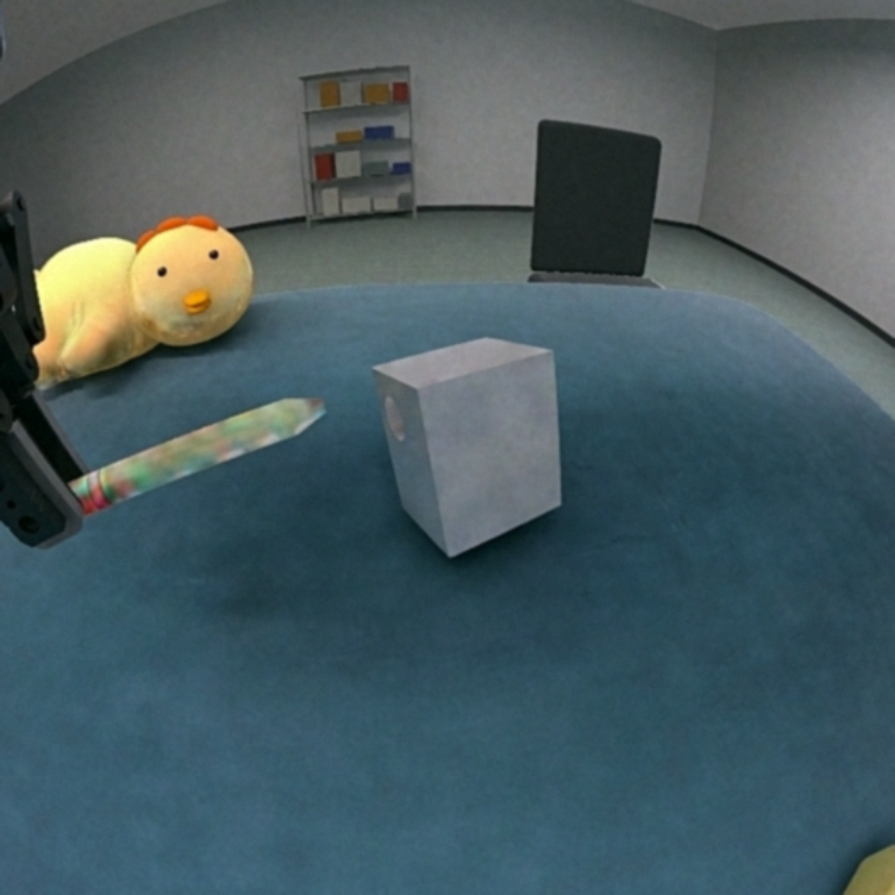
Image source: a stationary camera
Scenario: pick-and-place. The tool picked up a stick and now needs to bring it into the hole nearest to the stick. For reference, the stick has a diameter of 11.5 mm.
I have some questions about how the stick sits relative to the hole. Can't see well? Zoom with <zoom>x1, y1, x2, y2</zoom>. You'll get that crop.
<zoom>180, 220, 460, 500</zoom>
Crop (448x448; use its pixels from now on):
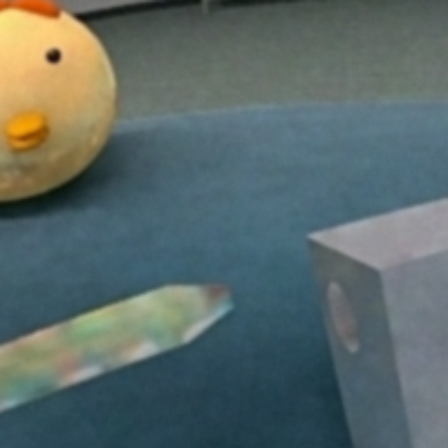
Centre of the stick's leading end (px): (230, 296)
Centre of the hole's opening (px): (342, 317)
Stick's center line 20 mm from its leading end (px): (133, 330)
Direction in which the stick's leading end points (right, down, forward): [0.87, -0.33, 0.36]
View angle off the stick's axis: 82 deg
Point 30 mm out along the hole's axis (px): (203, 363)
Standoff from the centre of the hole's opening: 21 mm
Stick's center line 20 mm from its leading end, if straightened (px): (132, 327)
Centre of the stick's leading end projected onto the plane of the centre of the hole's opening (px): (330, 266)

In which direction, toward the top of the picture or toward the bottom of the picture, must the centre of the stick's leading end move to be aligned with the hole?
Down

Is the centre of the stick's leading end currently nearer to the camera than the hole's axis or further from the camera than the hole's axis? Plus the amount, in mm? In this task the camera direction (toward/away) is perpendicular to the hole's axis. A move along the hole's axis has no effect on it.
3 mm nearer
